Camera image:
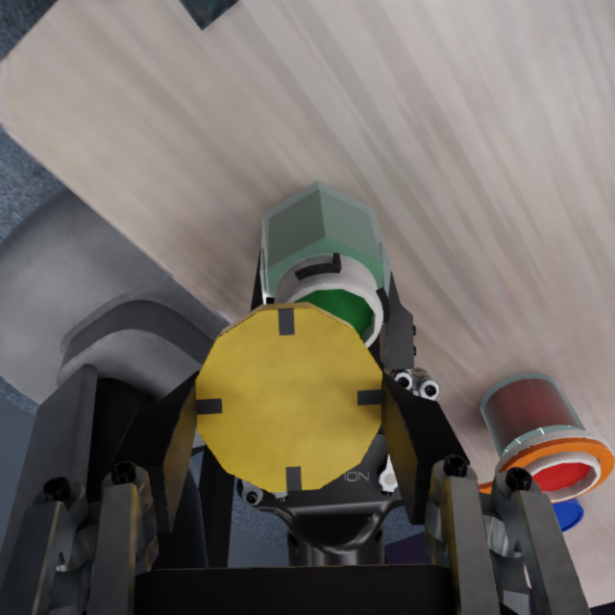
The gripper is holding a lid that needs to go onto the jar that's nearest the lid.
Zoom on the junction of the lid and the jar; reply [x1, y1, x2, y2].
[110, 180, 430, 500]
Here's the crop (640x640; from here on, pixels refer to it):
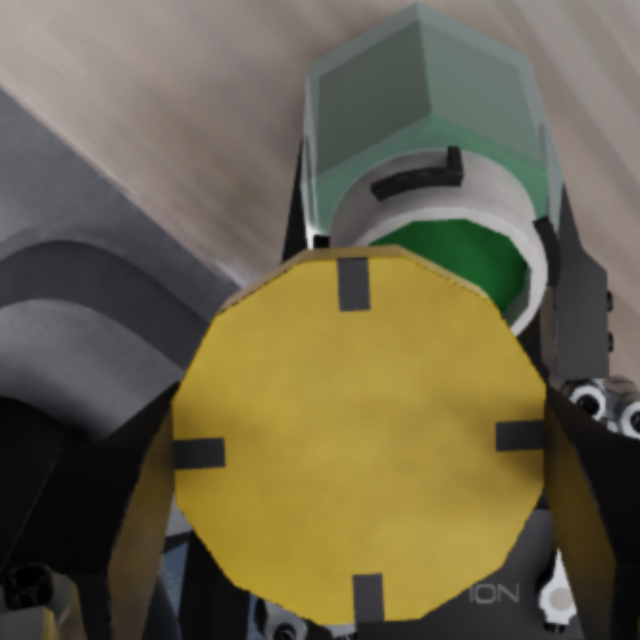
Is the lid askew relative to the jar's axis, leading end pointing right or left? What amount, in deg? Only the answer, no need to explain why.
3° left
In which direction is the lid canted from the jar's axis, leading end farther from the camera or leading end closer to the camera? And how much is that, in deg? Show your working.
If it were straight, the lid would be seen about 49° from end-on
It's seen about 16° from end-on
Its rear end leans 49 - 16 = 33° closer to the camera, so its leading end points farther from the camera
=> 33° farther
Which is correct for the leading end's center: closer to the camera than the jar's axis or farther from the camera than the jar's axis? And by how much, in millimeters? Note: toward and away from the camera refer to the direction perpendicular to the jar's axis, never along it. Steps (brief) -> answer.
Leading end at (359, 414), jar at (439, 292)
Gap along the axis ≈ 32.9 mm
Pushed straight on, it lands at (357, 293)
Its miss has a component of 4.2 px closer to the camera
Scale that way ≈ 3.61 px/mm
Offset = 4.2 / 3.61 = 1.2 mm
=> 1.2 mm closer
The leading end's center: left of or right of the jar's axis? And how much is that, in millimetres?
16.9 mm left
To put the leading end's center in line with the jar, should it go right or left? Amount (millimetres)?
16.9 mm right
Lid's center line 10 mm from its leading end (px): (360, 430)
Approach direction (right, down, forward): [-0.04, -0.63, 0.77]
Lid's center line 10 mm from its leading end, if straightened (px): (360, 458)
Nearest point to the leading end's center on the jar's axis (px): (452, 412)
